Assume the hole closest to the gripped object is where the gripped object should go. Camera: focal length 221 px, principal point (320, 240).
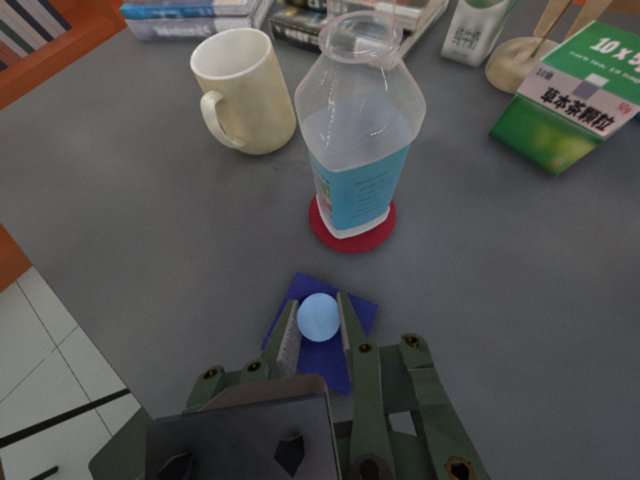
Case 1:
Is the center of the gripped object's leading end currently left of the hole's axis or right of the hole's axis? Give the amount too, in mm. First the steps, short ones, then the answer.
Leading end at (320, 313), hole at (313, 317)
Gap along the axis ≈ 6.7 mm
Pushed straight in, it lands at (320, 314)
Its miss has a component of 7.9 px right
Scale that way ≈ 1.22 px/mm
Offset = 7.9 / 1.22 = 6.5 mm
Answer: Right, 6.5 mm
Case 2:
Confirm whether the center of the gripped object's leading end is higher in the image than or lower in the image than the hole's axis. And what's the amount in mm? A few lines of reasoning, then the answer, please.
Leading end at (320, 313), hole at (313, 317)
Gap along the axis ≈ 6.7 mm
Pushed straight in, it lands at (320, 314)
Its miss has a component of 3.1 px up in the image
Scale that way ≈ 1.3 px/mm
Offset = 3.1 / 1.3 = 2.4 mm
Answer: Higher, 2.4 mm
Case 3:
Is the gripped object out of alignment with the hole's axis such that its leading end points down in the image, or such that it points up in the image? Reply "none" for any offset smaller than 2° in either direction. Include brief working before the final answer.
Leading end at (320, 313)
10 mm back along its center line: (319, 316)
If it were straight, that would be at (318, 312)
The difference has a component of 3.7 px down in the image
At about 1.42 px/mm, that's 3.7 / 1.42 = 2.6 mm
Its tail end leans asin(2.6 / 10) = 15° that way, so its leading end points up in the image
Answer: Up
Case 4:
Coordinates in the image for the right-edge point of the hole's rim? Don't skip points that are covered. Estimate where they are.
(335, 317)
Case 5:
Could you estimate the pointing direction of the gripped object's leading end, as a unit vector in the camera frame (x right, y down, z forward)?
[0.07, 0.12, 0.99]
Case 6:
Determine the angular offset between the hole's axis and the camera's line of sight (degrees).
8°
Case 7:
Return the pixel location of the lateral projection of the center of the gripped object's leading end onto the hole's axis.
(311, 316)
